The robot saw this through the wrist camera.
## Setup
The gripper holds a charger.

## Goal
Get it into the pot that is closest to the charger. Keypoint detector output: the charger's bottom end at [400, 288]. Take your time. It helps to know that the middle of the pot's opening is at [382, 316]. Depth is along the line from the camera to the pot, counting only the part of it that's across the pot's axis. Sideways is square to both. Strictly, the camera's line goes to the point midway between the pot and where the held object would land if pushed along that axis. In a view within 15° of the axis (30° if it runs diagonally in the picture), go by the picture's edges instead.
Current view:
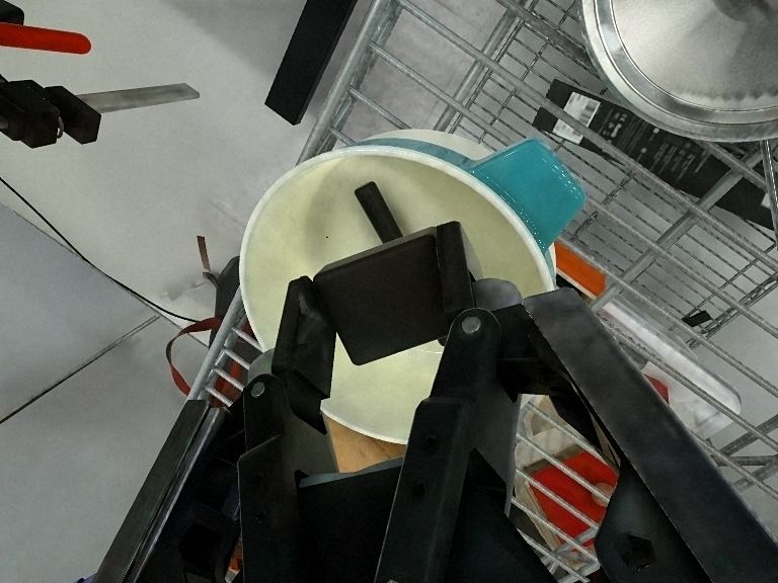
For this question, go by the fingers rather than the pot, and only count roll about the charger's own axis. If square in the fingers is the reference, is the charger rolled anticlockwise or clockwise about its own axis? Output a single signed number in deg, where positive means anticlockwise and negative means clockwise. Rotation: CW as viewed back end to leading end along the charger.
1
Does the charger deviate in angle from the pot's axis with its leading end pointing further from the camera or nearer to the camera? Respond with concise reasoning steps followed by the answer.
Leading end at [400, 288]
10 mm back along its center line: [392, 299]
If it were straight, that would be at [391, 301]
The difference has a component of 2.3 px nearer to the camera
At about 2.51 px/mm, that's 2.3 / 2.51 = 0.9 mm
Its back end leans asin(0.9 / 10) = 5° that way, so its leading end points further from the camera
Answer: Further
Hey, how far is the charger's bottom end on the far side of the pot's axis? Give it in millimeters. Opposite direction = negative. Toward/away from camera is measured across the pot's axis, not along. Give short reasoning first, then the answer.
Leading end at [400, 288], pot at [382, 316]
Gap along the axis ≈ 4.5 mm
Pushed straight in, it lands at [403, 283]
Its miss has a component of 39.9 px nearer to the camera
Scale that way ≈ 2.28 px/mm
Offset = 39.9 / 2.28 = 17.5 mm
Answer: -17.5
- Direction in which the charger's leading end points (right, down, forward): [0.27, -0.37, 0.89]
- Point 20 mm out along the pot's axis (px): [363, 344]
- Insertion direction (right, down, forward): [0.32, -0.44, 0.84]
